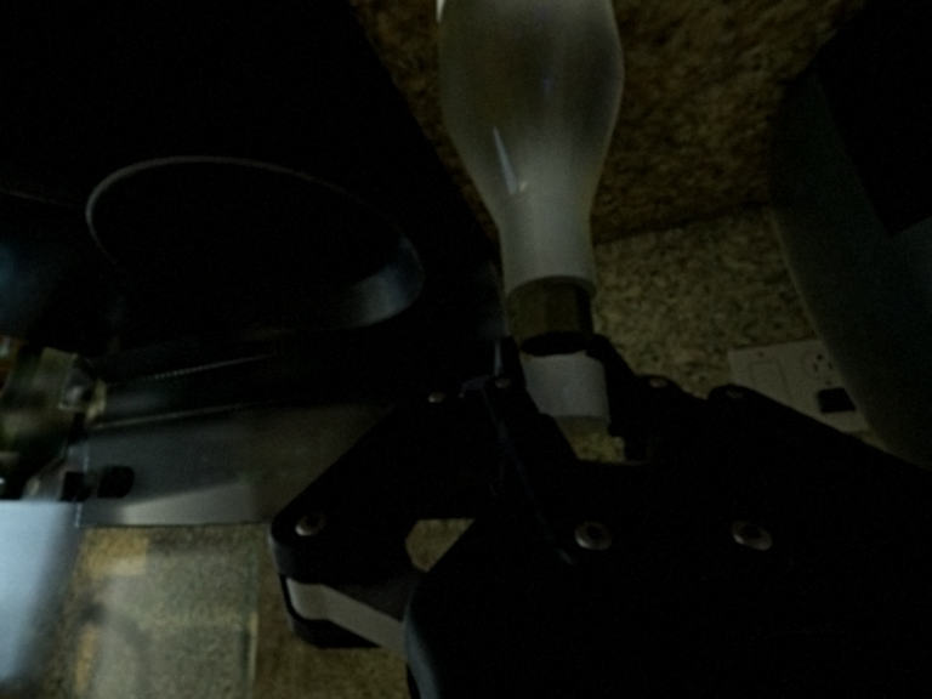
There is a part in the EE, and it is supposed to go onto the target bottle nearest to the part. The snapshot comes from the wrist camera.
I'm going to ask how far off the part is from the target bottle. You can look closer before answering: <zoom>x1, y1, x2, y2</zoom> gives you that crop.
<zoom>510, 310, 660, 460</zoom>
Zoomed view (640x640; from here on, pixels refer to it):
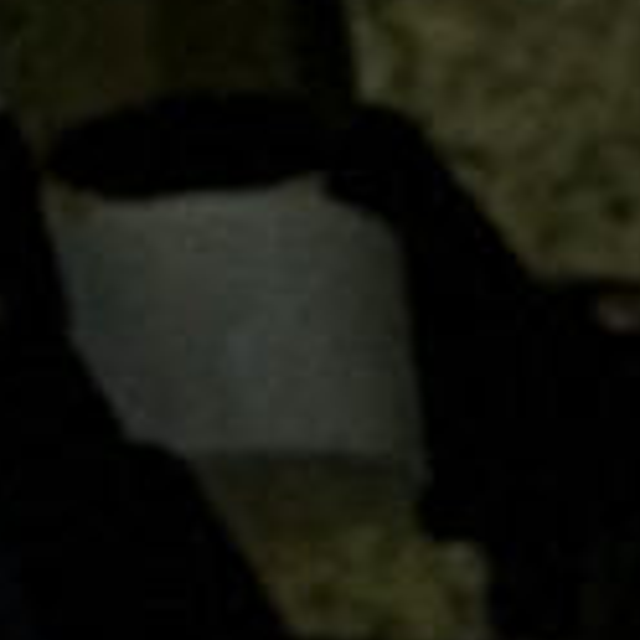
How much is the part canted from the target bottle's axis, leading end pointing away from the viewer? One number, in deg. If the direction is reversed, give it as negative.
+4
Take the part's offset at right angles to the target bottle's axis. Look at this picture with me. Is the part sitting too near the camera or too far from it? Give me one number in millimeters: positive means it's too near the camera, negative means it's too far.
-11 mm
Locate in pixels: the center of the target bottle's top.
[197, 151]
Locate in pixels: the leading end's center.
[204, 272]
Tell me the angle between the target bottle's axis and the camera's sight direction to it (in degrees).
69 deg
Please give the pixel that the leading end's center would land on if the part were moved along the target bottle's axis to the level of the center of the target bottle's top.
[196, 200]
